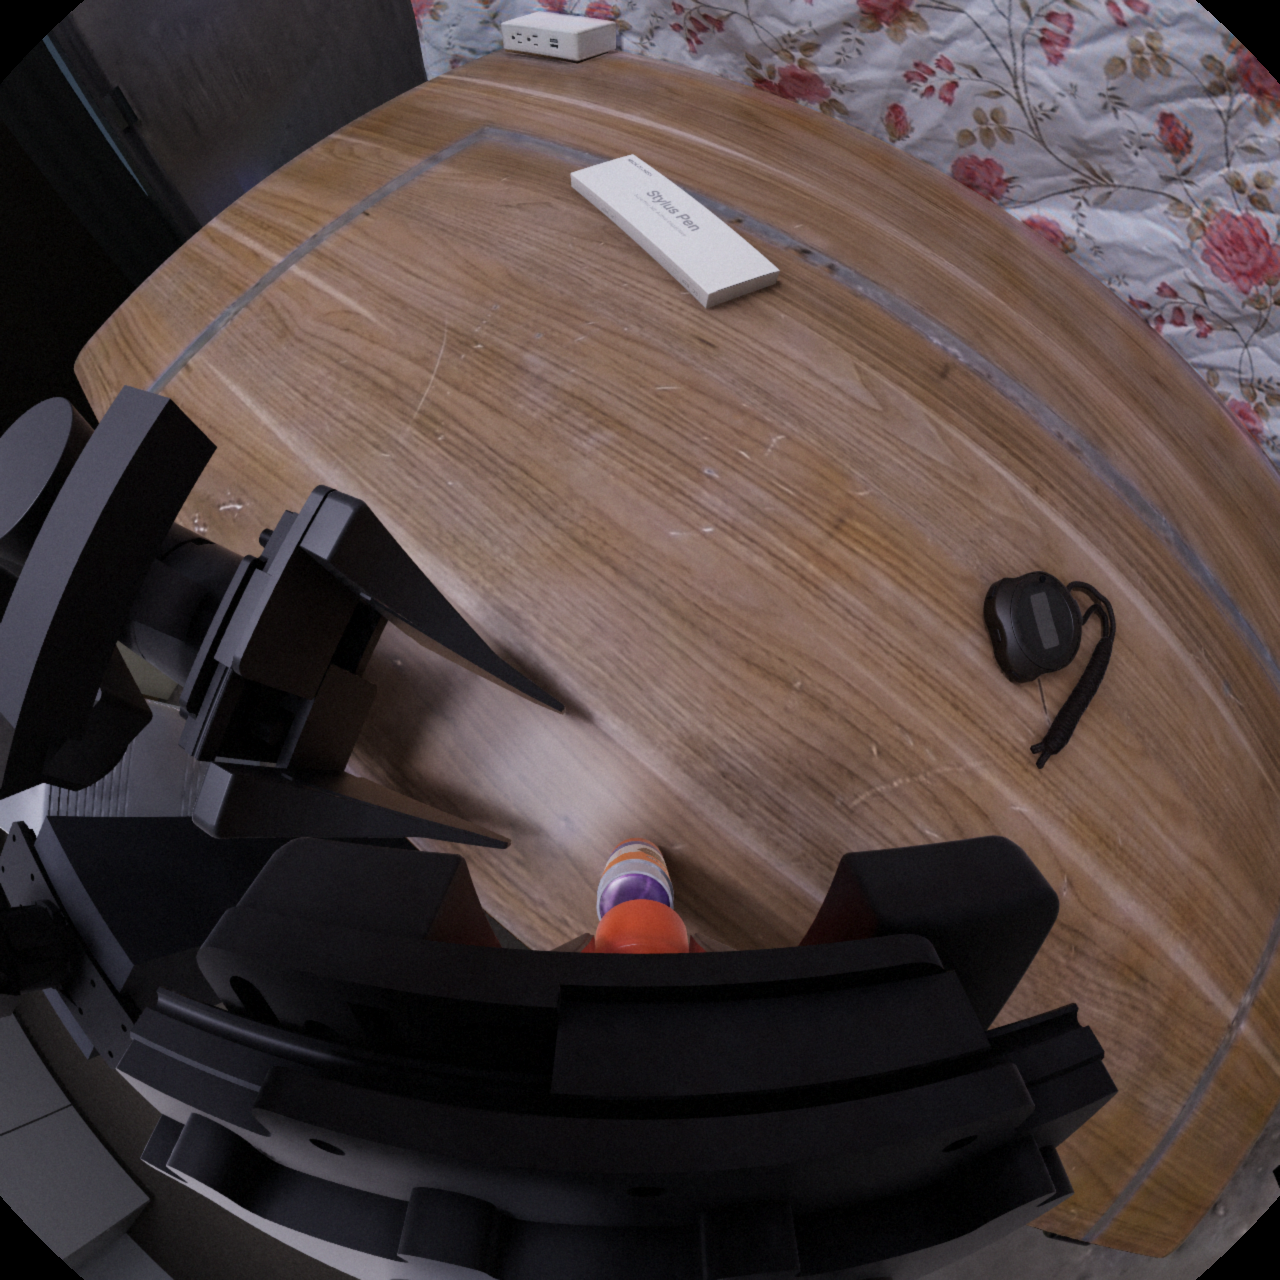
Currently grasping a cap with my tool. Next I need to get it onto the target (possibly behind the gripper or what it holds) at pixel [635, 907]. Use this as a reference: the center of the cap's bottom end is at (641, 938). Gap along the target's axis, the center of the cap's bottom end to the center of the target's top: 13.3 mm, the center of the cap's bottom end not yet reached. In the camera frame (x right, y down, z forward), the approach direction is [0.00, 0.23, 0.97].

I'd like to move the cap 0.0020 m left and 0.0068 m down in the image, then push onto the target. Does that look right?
Not yet. That move goes the wrong way. Tilt the cap's tail end 13 degrees up in the image, pivoting on its leading end. Move the cap 0.0020 m left and 0.0068 m up in the image. Then slide it straight on.
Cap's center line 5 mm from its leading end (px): (641, 946)
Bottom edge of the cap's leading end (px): (641, 975)
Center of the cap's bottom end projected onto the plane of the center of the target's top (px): (641, 927)
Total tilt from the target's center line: 13 degrees
